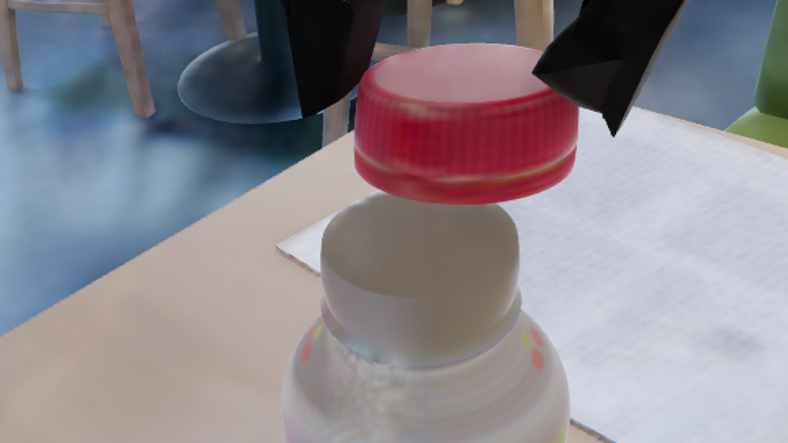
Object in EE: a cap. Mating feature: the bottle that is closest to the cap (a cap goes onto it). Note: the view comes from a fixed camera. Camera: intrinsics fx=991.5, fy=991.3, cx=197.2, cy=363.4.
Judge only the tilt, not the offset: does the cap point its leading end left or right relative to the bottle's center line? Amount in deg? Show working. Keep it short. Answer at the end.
Leading end at x=461, y=161
10 mm back along its center line: x=464, y=111
If it were straight, that would be at x=462, y=114
The difference has a component of 2.3 px right
At about 5.49 px/mm, that's 2.3 / 5.49 = 0.4 mm
Its top leans asin(0.4 / 10) = 2° that way, so its leading end points left
=> Left, 2 deg
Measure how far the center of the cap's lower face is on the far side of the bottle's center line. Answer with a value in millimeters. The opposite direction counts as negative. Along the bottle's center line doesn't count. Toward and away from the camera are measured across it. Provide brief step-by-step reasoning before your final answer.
Leading end at x=461, y=161, bottle at x=417, y=236
Gap along the axis ≈ 8.9 mm
Pushed straight on, it lands at x=461, y=199
Its miss has a component of 35.2 px away from the camera
Scale that way ≈ 2.86 px/mm
Offset = 35.2 / 2.86 = 12.3 mm
=> +12.3
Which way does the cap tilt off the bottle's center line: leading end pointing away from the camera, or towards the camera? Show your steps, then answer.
If it were straight, the cap would be seen about 59° from end-on
It's seen about 68° from end-on
Its top leans 68 - 59 = 9° away from the camera, so its leading end points towards the camera
=> Towards
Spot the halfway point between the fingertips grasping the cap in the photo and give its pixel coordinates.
x=458, y=119
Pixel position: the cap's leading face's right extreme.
x=574, y=159
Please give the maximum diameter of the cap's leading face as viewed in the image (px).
220 px
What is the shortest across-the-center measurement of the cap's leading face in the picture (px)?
83 px
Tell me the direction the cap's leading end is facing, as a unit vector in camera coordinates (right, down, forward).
[0.09, 0.83, 0.55]
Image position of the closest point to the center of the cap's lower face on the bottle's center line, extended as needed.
x=416, y=197
